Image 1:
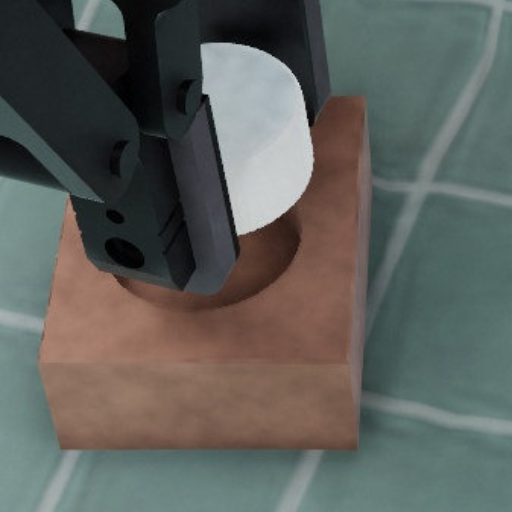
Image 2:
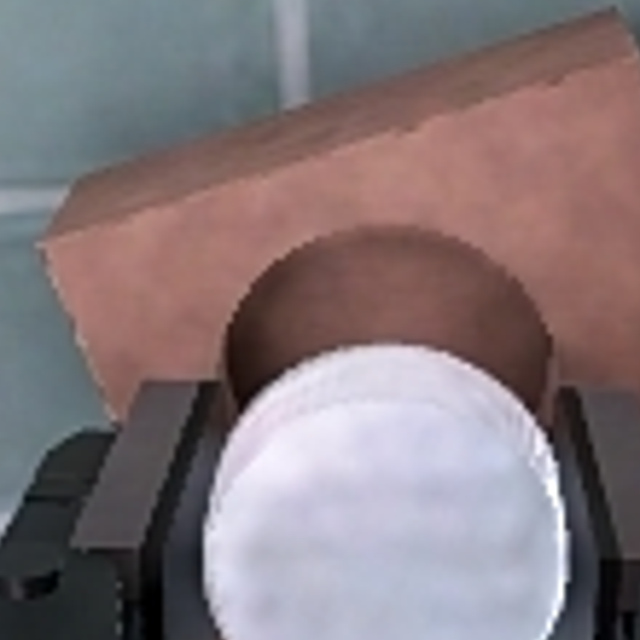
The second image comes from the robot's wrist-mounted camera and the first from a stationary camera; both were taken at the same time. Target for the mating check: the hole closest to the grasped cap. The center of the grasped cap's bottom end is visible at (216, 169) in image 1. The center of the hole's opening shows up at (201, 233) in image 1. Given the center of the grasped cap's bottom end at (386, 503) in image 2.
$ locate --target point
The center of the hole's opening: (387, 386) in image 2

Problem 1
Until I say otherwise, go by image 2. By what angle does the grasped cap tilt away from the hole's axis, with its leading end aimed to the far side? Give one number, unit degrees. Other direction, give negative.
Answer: 2
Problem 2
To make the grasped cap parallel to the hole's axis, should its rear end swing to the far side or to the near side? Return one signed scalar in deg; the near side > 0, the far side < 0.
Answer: -2
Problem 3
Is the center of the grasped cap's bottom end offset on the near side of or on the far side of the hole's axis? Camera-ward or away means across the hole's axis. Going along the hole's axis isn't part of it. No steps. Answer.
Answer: far side
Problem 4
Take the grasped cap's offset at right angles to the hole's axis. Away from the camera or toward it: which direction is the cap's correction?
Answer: Toward the camera.
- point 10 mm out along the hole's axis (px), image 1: (194, 191)
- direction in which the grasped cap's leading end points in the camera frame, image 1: [0.16, 0.67, 0.72]
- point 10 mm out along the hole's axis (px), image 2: (385, 428)
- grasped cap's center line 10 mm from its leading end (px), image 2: (385, 553)
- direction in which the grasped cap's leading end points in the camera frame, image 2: [0.00, -0.34, 0.94]
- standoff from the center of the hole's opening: 16.4 mm
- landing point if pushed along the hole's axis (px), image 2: (388, 429)
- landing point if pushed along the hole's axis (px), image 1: (227, 239)
